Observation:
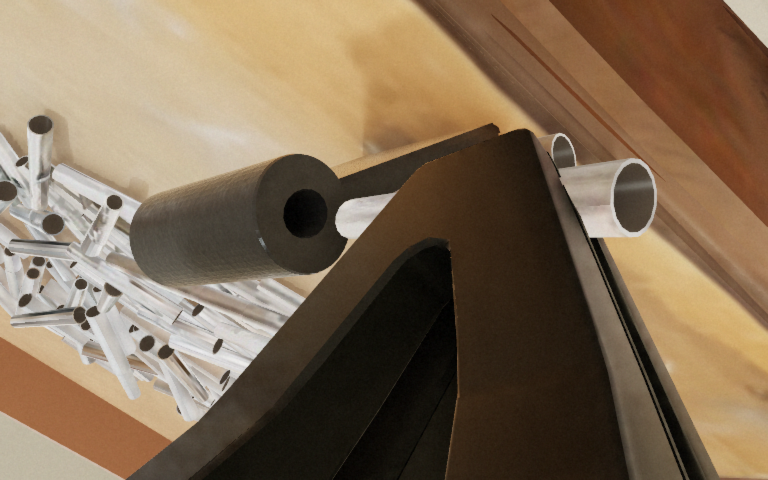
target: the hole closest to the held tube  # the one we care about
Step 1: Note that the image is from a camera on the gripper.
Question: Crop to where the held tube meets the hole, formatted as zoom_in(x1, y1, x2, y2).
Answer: zoom_in(200, 130, 400, 330)
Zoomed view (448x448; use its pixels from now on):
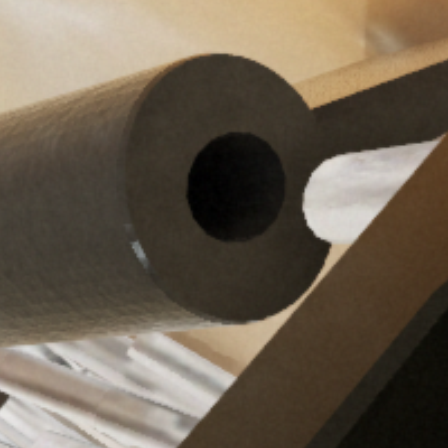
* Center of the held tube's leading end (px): (342, 199)
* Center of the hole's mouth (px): (237, 187)
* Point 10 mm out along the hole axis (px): (340, 167)
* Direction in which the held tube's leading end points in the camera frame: [-0.66, 0.03, 0.75]
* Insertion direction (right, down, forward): [-0.70, 0.09, 0.70]
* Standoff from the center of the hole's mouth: 12.8 mm
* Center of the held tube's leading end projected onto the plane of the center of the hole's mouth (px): (208, 222)
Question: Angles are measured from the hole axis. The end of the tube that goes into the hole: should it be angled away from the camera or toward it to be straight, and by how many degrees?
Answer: Toward the camera, 4.3°
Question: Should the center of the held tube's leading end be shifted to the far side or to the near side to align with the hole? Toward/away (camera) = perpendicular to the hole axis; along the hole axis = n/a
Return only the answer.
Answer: Far side
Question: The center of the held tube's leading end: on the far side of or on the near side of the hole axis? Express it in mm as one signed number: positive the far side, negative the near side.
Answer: -2.9
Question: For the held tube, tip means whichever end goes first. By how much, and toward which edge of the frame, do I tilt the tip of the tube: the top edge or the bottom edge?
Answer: 3.3° toward the bottom edge
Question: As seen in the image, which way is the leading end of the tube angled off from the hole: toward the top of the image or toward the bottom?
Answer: top
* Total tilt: 5.4°
